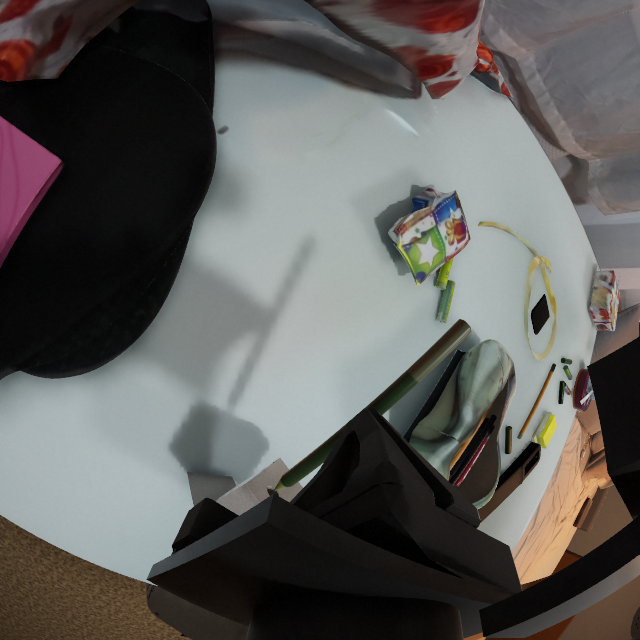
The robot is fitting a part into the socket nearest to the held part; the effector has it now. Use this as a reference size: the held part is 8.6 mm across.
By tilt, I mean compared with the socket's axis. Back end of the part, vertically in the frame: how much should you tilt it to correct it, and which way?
4°, down
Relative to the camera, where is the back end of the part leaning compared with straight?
Toward the camera
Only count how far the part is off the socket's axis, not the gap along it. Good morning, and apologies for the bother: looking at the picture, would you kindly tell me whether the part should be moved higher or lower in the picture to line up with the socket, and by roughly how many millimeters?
Lower, by 1 mm
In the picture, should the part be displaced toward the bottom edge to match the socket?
Yes
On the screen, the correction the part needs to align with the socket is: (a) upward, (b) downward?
(b) downward
